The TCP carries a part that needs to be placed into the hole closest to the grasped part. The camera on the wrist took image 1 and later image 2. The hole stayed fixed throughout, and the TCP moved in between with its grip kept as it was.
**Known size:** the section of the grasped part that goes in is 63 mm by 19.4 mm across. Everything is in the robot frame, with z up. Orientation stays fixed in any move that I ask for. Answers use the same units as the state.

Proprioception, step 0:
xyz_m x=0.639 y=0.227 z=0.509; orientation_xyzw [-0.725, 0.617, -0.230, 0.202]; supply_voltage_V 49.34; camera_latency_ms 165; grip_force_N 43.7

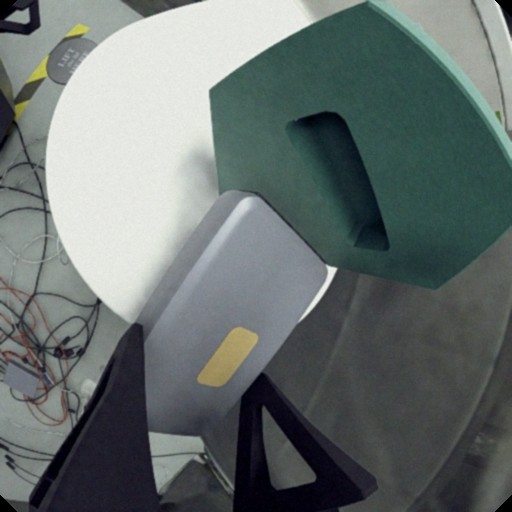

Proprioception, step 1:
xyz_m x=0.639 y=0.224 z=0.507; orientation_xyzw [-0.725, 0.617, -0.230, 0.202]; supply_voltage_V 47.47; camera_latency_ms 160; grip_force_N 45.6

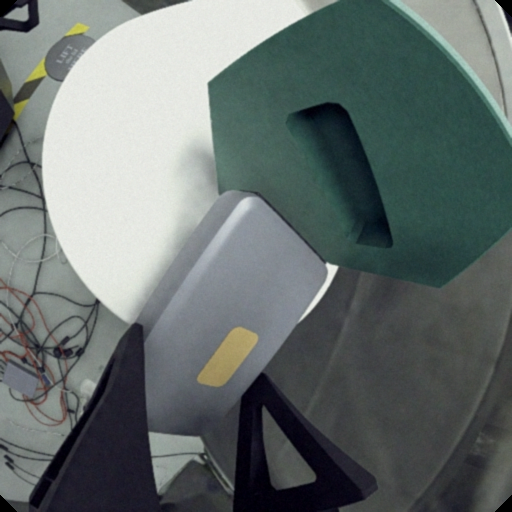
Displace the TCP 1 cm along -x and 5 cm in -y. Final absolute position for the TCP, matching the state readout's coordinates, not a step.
x=0.629 y=0.174 z=0.507
